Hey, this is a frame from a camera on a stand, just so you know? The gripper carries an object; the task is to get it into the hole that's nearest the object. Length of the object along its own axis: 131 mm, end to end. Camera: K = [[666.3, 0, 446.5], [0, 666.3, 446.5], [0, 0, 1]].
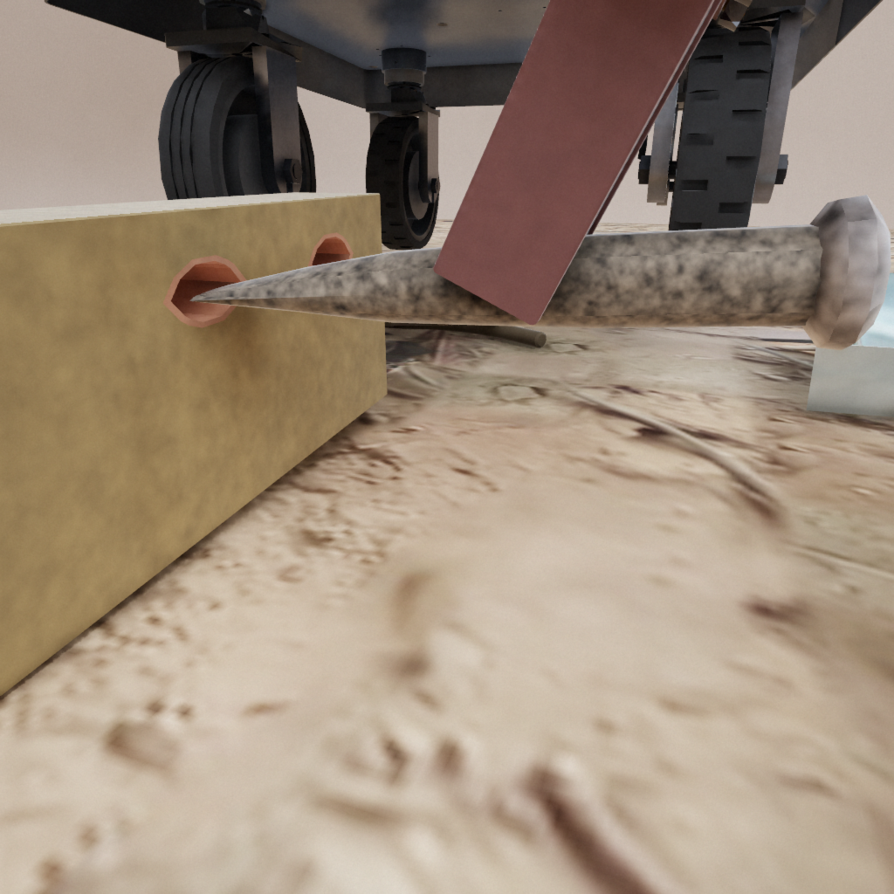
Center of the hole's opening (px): (208, 291)
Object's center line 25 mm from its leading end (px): (321, 288)
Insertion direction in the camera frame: [-0.95, -0.12, 0.28]
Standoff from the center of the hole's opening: 3.1 mm
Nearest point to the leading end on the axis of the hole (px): (220, 291)
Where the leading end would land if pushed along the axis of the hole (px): (208, 290)

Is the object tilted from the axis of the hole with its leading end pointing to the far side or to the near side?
Near side

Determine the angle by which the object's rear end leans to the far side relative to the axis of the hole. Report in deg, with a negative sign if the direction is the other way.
+2.5

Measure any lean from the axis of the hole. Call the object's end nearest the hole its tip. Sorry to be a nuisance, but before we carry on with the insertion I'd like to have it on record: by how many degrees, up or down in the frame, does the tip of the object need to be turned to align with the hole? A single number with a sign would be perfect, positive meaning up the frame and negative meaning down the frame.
+4.3°

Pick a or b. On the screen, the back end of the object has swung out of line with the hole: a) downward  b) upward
b
